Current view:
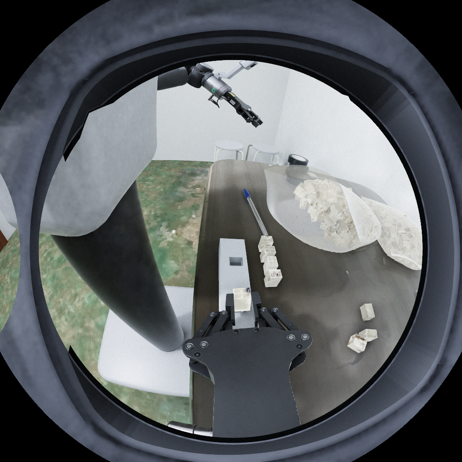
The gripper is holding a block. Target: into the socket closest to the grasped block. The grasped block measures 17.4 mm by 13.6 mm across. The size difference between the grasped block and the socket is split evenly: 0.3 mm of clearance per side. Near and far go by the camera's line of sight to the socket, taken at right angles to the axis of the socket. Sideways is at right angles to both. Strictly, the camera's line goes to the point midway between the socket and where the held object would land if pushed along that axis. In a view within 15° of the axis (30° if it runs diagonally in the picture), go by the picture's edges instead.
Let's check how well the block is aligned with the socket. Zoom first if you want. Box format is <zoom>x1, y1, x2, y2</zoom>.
<zoom>210, 250, 310, 350</zoom>
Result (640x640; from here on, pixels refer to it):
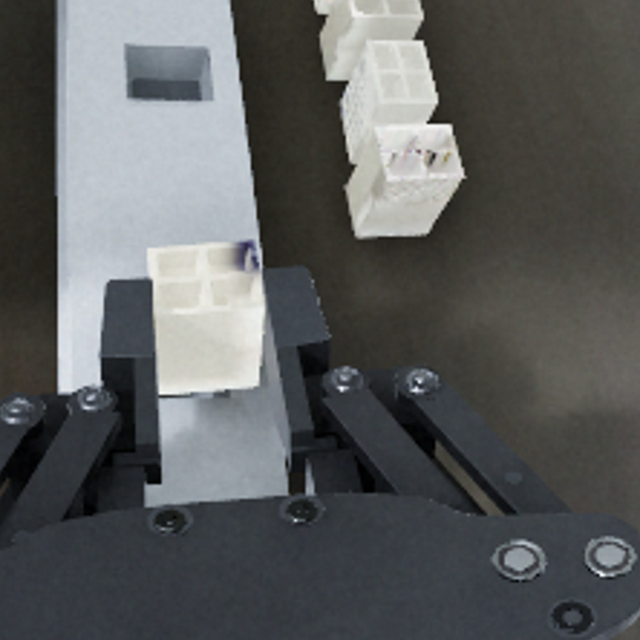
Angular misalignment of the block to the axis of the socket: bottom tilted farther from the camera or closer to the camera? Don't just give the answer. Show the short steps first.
Bottom at (202, 358)
20 mm back along its center line: (205, 291)
If it were straight, that would be at (224, 310)
The difference has a component of 11.7 px farther from the camera
At about 5.48 px/mm, that's 11.7 / 5.48 = 2.1 mm
Its upper end leans asin(2.1 / 20) = 6° that way, so its bottom points closer to the camera
Answer: Closer
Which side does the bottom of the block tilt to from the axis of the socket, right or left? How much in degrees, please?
Right, 11 deg
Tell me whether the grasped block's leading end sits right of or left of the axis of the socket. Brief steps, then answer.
Bottom at (202, 358), socket at (191, 361)
Gap along the axis ≈ 2.5 mm
Pushed straight in, it lands at (200, 363)
Its miss has a component of 9.3 px right
Scale that way ≈ 5.7 px/mm
Offset = 9.3 / 5.7 = 1.6 mm
Answer: Right
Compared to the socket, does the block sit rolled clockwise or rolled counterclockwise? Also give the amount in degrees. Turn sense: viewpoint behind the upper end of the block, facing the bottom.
Counterclockwise, 1 deg
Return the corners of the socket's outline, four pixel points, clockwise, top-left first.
(138, 325), (238, 325), (245, 397), (142, 399)
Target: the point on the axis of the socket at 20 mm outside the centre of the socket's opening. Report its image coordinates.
(211, 314)
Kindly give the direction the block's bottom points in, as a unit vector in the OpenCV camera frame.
[0.02, 0.84, 0.55]
